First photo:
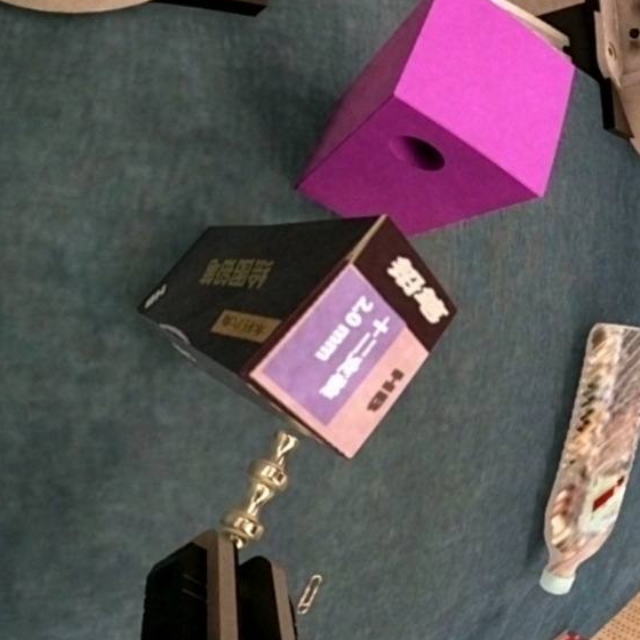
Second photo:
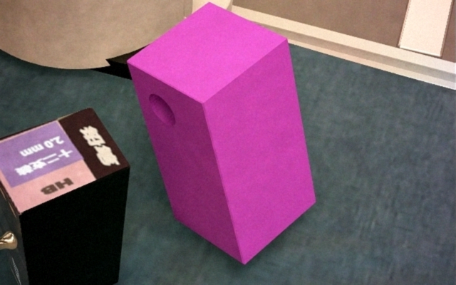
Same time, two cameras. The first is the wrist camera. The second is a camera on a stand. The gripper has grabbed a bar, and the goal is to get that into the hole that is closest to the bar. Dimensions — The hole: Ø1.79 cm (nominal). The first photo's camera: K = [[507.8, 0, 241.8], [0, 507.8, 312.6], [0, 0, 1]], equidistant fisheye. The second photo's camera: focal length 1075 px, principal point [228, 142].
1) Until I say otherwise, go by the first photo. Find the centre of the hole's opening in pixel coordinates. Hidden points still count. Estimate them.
[416, 153]

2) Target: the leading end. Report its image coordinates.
[288, 433]

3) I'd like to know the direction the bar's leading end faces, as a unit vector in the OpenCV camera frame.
[0.46, -0.78, 0.43]

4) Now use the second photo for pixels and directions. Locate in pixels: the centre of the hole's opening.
[162, 110]

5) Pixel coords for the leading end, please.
[14, 239]

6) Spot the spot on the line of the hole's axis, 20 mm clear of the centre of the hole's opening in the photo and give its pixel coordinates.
[130, 134]

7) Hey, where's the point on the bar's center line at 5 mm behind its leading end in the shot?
[4, 242]

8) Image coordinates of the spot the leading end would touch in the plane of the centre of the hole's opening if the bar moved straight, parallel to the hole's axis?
[168, 121]

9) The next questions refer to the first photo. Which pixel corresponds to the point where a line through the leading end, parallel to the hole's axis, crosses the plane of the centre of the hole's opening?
[412, 162]

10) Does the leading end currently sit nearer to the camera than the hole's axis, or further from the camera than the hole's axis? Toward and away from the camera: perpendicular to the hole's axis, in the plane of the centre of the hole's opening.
further

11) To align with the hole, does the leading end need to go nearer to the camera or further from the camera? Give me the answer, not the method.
nearer

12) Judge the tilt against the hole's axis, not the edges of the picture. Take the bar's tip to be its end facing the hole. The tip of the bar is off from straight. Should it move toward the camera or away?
toward
